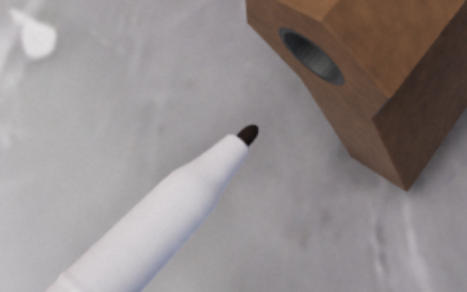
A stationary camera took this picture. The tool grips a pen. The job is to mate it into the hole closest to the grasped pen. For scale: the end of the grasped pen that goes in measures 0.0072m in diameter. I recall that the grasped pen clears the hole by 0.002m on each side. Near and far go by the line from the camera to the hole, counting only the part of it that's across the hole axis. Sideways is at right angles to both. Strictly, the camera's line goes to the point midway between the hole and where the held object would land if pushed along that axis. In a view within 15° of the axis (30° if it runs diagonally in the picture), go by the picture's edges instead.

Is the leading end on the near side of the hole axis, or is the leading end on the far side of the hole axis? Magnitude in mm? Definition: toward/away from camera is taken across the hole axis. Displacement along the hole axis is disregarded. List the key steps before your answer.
Leading end at x=256, y=126, hole at x=311, y=57
Gap along the axis ≈ 13.1 mm
Pushed straight in, it lands at x=311, y=63
Its miss has a component of 4.7 px to the far side
Scale that way ≈ 1.73 px/mm
Offset = 4.7 / 1.73 = 2.7 mm
Answer: 2.7 mm to the far side

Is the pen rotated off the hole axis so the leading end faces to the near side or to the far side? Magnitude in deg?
12° to the far side

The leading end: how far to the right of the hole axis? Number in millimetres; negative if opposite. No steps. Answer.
0.7

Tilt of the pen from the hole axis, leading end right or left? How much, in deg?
3° right
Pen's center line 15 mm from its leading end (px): x=182, y=201
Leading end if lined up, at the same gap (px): x=255, y=121
